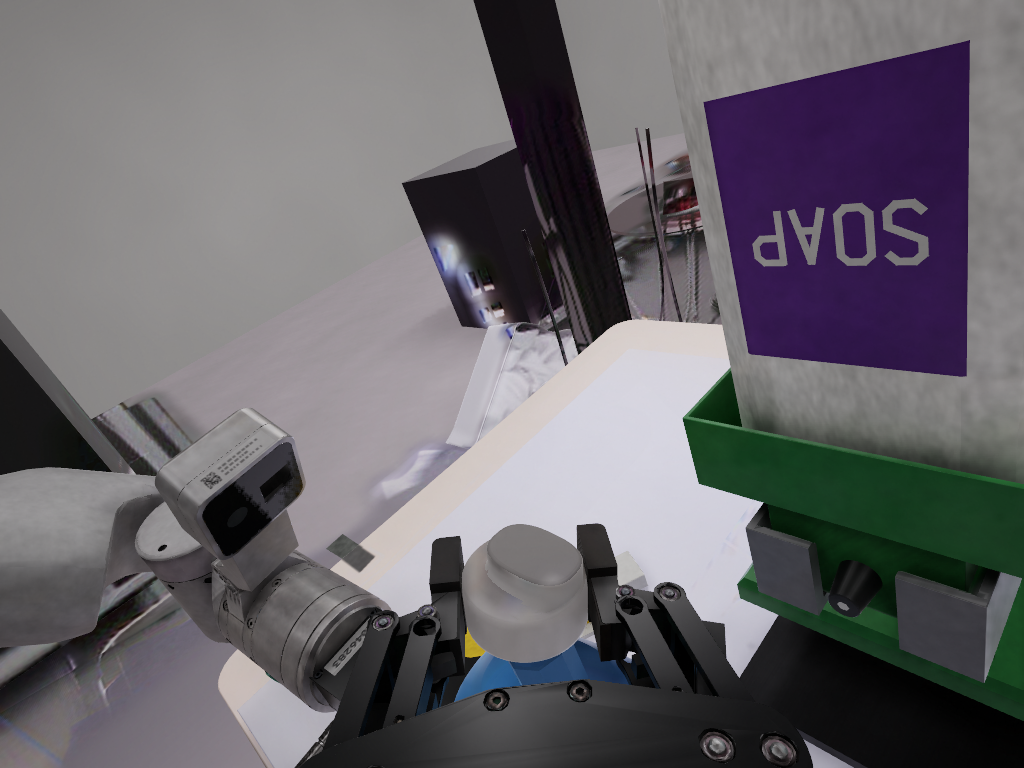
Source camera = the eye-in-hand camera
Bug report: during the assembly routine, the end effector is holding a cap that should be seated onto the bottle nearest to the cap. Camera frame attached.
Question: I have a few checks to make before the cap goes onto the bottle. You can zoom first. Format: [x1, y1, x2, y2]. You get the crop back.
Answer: [420, 540, 610, 730]
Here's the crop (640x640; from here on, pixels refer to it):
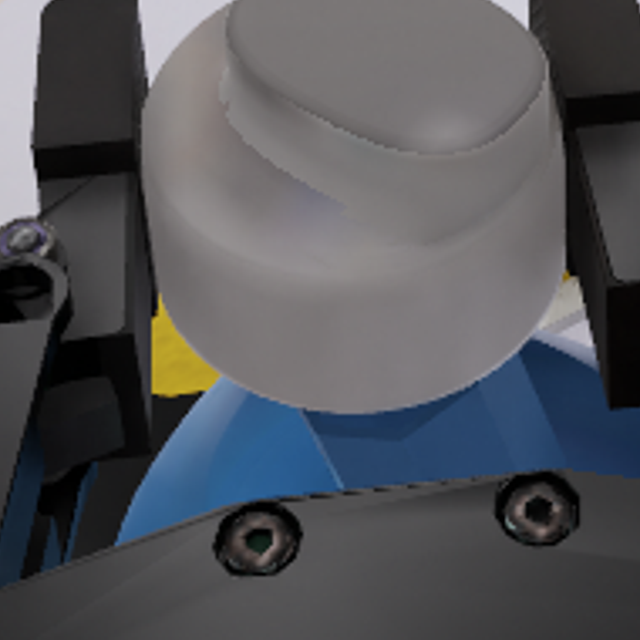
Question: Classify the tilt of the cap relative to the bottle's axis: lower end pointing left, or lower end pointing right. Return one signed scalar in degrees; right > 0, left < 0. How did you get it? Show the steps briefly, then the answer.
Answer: Lower end at (359, 236)
20 mm back along its center line: (344, 51)
If it were straight, that would be at (276, 63)
The difference has a component of 66.1 px right
At about 13.15 px/mm, that's 66.1 / 13.15 = 5.0 mm
Its top leans asin(5.0 / 20) = 14° that way, so its lower end points left
So: -14
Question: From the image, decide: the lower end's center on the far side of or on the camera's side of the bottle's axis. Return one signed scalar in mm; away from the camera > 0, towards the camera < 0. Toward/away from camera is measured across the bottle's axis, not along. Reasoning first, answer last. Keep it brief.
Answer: Lower end at (359, 236), bottle at (387, 340)
Gap along the axis ≈ 5.1 mm
Pushed straight on, it lands at (378, 276)
Its miss has a component of 59.5 px away from the camera
Scale that way ≈ 9.78 px/mm
Offset = 59.5 / 9.78 = 6.1 mm
So: 6.1
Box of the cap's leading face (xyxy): [153, 84, 567, 417]
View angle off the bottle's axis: 42 degrees
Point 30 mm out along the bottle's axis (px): (259, 76)
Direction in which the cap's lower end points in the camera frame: [0.07, 0.88, 0.47]
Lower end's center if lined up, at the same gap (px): (367, 298)
